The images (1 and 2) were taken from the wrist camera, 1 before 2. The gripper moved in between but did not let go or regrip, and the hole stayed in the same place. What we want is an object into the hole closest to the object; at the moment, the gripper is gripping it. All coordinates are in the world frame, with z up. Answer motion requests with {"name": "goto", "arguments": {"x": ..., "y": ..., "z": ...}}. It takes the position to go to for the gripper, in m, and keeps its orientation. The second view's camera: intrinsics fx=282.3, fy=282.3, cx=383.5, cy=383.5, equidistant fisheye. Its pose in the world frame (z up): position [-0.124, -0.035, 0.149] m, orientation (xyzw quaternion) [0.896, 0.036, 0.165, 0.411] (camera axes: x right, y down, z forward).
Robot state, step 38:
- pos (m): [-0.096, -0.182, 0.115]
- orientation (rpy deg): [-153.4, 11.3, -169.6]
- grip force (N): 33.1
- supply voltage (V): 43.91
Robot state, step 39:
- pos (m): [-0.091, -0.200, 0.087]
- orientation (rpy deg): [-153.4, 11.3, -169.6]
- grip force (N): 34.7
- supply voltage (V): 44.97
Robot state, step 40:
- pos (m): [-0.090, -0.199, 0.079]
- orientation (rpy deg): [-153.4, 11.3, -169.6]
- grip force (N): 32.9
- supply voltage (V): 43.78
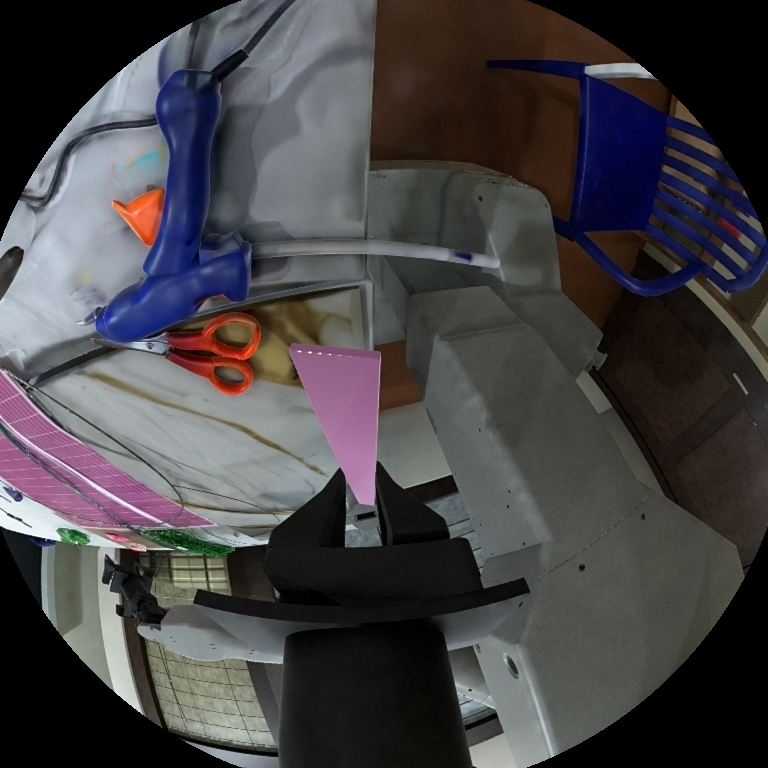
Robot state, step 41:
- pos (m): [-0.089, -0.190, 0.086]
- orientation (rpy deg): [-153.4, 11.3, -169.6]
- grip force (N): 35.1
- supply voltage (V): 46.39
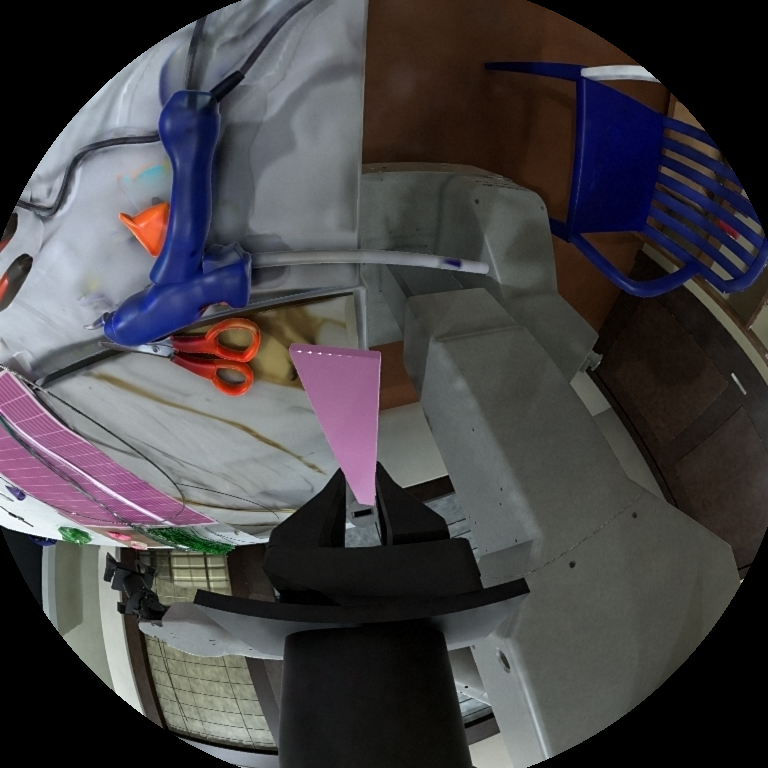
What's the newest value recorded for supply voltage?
46.39 V
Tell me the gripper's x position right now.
-0.089 m
